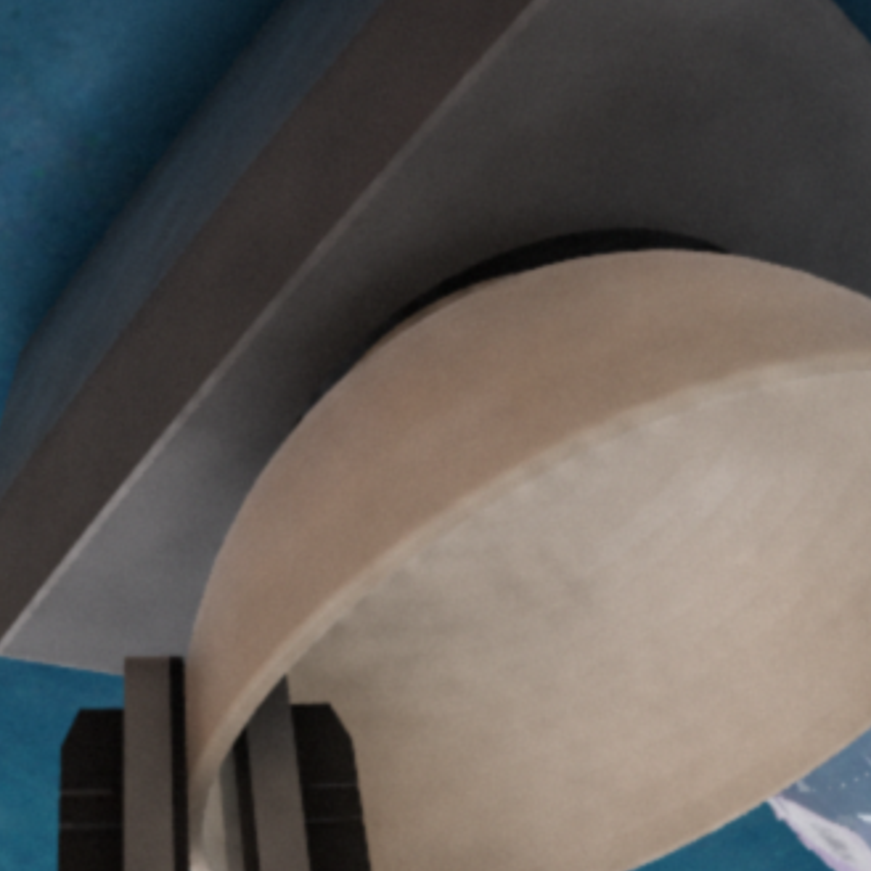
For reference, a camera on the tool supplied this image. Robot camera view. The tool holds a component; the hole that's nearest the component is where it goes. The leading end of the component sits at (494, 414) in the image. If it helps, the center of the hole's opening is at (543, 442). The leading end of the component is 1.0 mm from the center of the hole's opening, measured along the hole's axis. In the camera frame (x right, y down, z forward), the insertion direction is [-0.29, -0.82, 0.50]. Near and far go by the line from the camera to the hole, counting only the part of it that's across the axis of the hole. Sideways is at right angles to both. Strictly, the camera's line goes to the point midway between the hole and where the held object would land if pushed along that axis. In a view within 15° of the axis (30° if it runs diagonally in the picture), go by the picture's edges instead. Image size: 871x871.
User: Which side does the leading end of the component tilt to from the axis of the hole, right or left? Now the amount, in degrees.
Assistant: left, 1°
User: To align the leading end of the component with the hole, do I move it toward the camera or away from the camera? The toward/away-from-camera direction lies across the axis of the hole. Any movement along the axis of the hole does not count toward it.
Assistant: away
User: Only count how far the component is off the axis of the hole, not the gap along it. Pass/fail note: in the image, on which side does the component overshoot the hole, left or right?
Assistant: Left
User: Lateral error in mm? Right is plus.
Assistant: -4.3 mm
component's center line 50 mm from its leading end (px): (650, 691)
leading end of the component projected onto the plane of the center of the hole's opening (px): (492, 409)
